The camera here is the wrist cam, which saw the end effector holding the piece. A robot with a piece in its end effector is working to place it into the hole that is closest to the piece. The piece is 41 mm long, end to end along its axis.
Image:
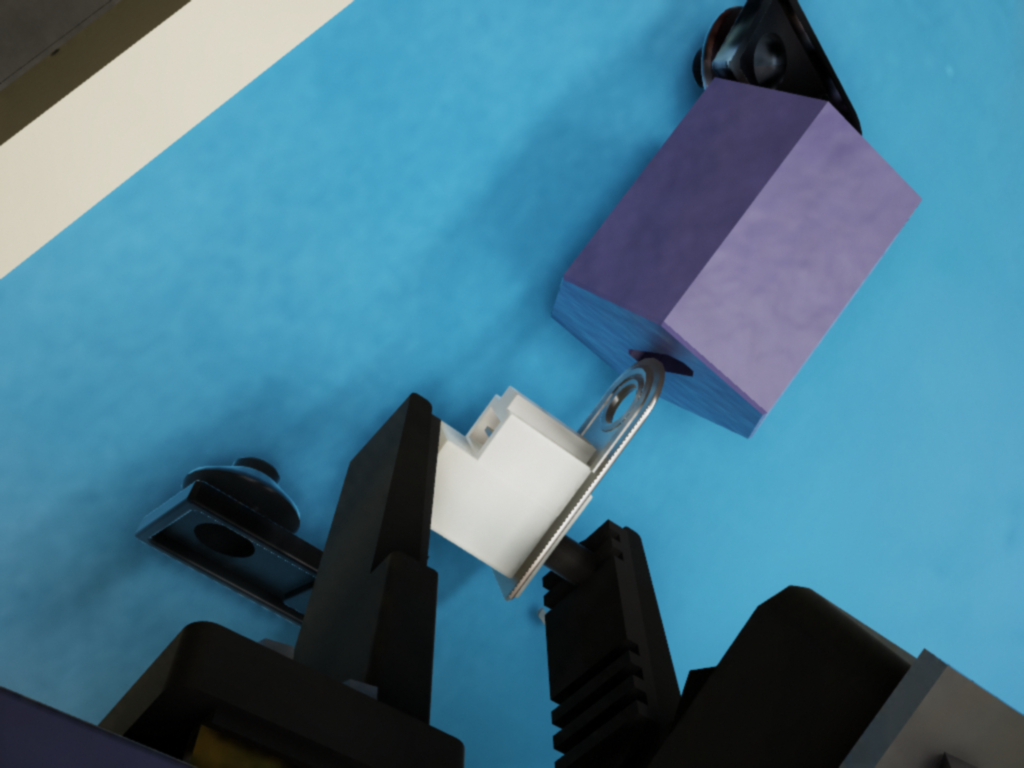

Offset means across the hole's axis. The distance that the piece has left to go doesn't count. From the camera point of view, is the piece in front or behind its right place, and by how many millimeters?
In front, 2.6 mm

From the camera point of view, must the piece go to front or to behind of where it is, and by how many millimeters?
To behind, 2.6 mm

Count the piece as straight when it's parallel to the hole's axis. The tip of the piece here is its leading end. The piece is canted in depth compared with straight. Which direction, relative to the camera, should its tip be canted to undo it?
Away from the camera
